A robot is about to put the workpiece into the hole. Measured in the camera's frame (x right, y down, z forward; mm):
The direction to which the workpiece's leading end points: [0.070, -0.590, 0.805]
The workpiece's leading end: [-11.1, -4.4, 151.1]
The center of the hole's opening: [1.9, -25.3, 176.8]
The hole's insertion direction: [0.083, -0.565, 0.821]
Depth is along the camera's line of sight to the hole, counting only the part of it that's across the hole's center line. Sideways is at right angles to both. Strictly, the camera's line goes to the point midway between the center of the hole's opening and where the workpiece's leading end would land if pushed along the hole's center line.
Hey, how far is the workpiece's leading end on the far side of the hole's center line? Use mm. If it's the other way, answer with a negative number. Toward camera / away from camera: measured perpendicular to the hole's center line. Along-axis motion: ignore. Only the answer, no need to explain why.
4.6
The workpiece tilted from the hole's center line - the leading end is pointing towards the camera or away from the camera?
Towards
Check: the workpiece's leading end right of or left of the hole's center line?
Left
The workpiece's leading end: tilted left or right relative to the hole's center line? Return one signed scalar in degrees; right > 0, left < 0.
-1
